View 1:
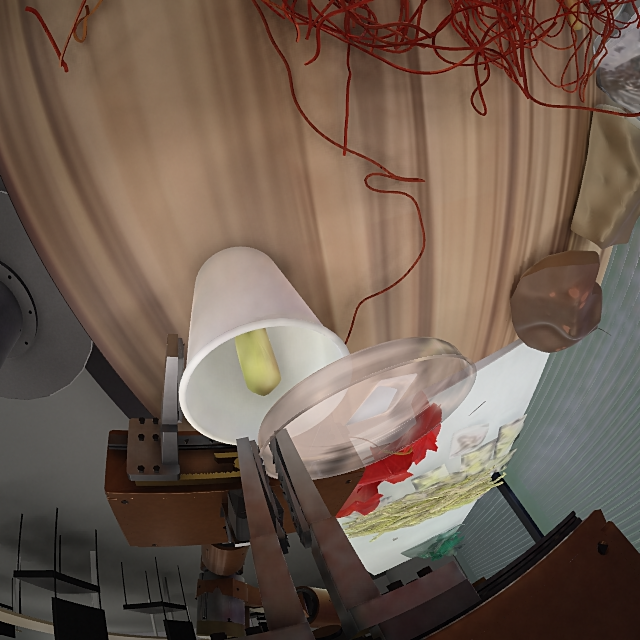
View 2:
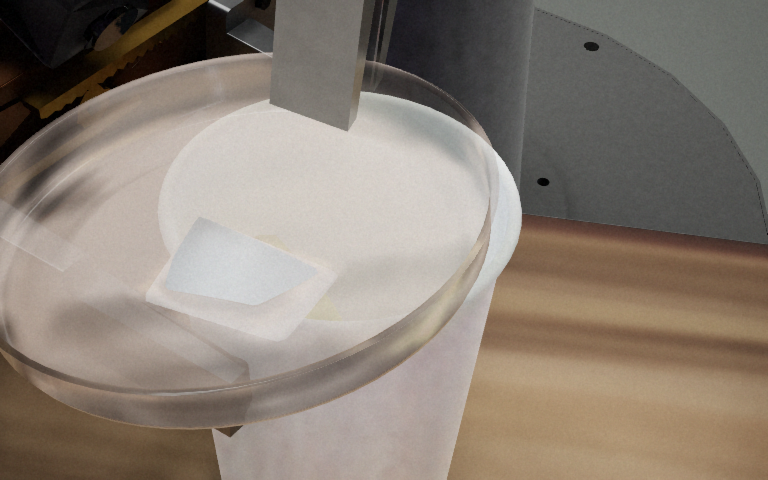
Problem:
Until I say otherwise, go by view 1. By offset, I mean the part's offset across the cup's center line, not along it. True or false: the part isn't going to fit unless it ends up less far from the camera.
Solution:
True

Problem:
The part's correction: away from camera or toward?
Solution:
Toward the camera.

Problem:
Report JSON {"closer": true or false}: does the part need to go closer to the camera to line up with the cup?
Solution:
{"closer": true}

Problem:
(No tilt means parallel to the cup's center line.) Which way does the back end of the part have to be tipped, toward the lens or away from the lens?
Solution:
Toward the lens

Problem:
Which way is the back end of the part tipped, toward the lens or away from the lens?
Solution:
Away from the lens

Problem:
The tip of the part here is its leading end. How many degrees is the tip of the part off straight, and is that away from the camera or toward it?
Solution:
9°, toward the camera

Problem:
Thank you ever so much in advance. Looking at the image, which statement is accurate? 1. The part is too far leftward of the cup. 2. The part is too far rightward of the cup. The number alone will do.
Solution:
2
